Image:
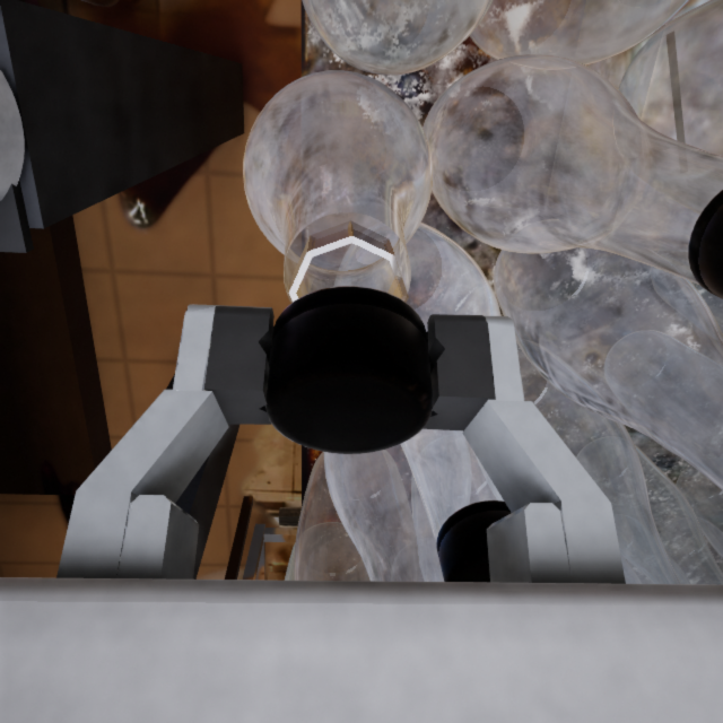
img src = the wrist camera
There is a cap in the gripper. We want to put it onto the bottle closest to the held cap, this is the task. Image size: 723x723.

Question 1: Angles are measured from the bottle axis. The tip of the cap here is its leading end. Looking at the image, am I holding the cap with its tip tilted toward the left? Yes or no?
No
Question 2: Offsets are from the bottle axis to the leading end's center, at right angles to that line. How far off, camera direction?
6.0 mm too far from the camera.
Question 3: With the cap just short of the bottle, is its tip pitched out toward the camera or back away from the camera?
Out toward the camera
